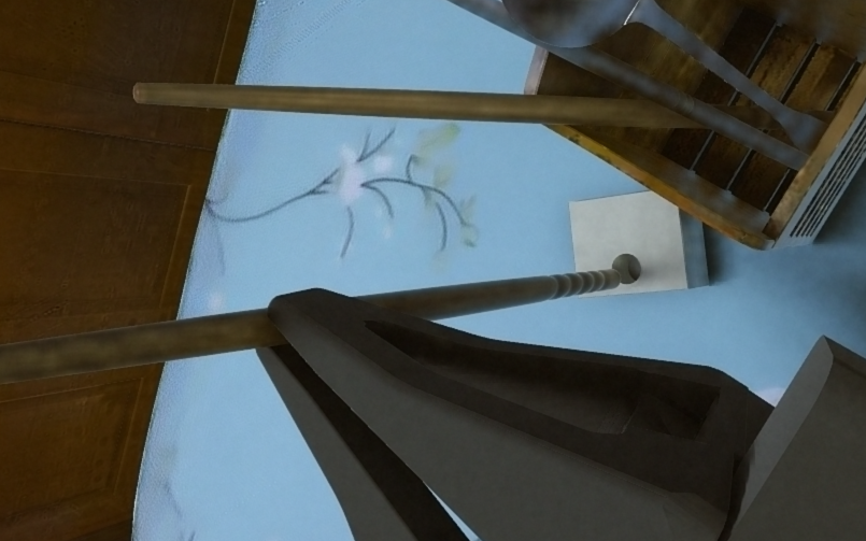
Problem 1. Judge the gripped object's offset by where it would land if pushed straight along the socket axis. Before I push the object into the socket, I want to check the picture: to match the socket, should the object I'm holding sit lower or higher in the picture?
higher

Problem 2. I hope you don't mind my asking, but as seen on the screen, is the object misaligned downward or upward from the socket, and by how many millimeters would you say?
Downward, 3 mm

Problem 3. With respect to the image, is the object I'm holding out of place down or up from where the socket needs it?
down

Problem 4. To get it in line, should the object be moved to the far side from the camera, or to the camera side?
To the camera side, 2 mm.

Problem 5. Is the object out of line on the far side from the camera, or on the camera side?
On the far side from the camera, 2 mm.
